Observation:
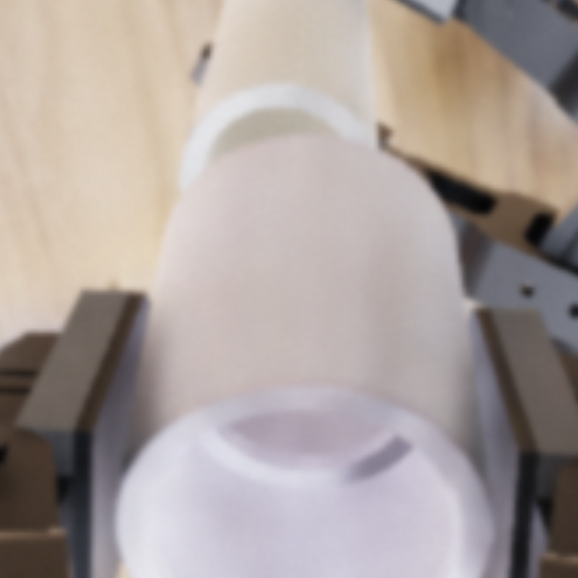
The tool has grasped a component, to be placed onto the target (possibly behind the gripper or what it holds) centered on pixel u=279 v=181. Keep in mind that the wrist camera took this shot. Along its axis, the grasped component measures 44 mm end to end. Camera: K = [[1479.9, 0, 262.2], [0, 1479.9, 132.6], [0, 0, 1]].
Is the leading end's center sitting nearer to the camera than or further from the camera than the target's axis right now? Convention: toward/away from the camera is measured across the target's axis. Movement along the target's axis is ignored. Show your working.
Leading end at (309, 260), target at (279, 181)
Gap along the axis ≈ 28.0 mm
Pushed straight on, it lands at (313, 170)
Its miss has a component of 13.4 px nearer to the camera
Scale that way ≈ 6.98 px/mm
Offset = 13.4 / 6.98 = 1.9 mm
Final answer: Nearer

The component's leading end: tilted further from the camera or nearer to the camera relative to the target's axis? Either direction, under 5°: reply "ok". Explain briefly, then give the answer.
If it were straight, the component would be seen about 25° from end-on
It's seen about 34° from end-on
Its tail end leans 34 - 25 = 9° further from the camera, so its leading end points nearer to the camera
Final answer: Nearer

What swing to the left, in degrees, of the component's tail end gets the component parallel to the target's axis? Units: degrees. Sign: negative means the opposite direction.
1
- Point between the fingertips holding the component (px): (305, 407)
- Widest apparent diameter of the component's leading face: 294 px
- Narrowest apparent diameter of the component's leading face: 244 px
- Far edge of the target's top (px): (273, 272)
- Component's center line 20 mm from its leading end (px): (306, 368)
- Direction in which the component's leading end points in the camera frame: [0.04, -0.49, 0.87]
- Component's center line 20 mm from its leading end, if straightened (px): (305, 343)
